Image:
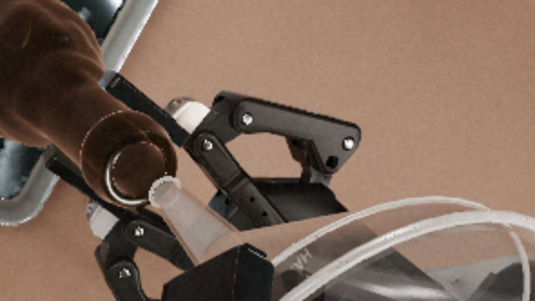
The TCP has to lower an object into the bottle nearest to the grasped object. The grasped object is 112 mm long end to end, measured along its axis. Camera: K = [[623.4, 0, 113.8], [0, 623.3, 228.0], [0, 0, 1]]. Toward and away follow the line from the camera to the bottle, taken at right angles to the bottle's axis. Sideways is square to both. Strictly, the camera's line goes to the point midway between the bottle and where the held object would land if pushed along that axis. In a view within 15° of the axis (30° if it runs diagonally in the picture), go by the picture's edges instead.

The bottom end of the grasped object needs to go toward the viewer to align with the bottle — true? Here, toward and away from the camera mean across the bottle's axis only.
Yes
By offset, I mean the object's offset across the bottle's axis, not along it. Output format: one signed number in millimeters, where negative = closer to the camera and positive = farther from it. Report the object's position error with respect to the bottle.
11.2
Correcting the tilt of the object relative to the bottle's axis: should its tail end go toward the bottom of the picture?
No
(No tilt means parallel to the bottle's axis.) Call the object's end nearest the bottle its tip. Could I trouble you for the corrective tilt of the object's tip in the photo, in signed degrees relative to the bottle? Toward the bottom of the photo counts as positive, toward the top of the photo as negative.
+2°
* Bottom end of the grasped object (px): x=164, y=191
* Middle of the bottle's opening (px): x=140, y=170
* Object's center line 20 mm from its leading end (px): x=189, y=218
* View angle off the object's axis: 36°
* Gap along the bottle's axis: 2.7 mm
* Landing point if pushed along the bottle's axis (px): x=161, y=188
